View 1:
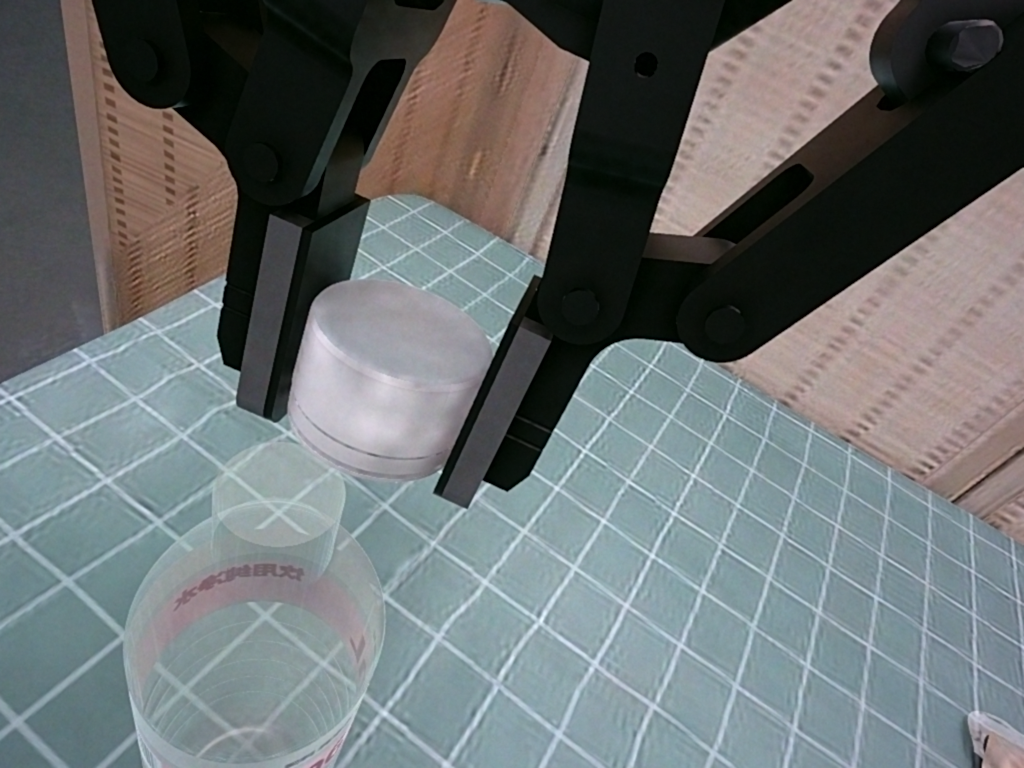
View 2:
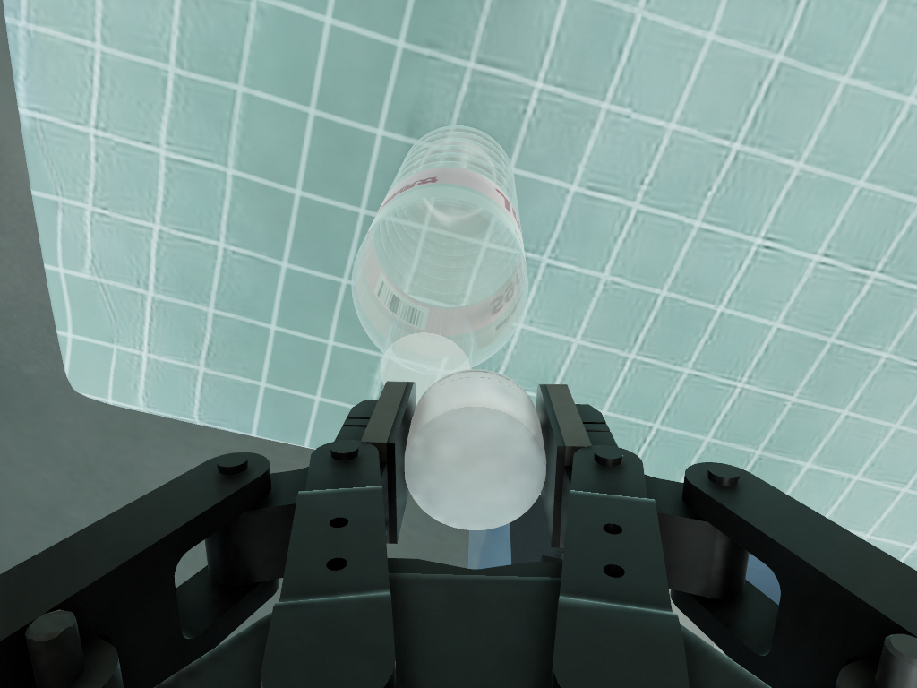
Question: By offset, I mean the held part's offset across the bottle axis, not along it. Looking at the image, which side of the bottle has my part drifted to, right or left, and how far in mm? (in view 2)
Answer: Right, 14 mm
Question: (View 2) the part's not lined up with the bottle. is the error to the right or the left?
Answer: to the right
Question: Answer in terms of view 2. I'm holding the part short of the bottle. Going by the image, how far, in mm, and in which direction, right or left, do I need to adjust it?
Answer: 14 mm, left
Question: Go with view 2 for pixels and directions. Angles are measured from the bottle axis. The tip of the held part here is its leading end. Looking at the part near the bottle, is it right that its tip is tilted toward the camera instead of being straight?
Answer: No
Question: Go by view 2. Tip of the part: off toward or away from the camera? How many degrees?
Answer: Away, 9.7°
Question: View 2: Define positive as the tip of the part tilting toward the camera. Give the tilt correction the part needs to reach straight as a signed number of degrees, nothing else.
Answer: 9.7
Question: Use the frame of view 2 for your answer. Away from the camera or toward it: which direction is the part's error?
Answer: Toward the camera.
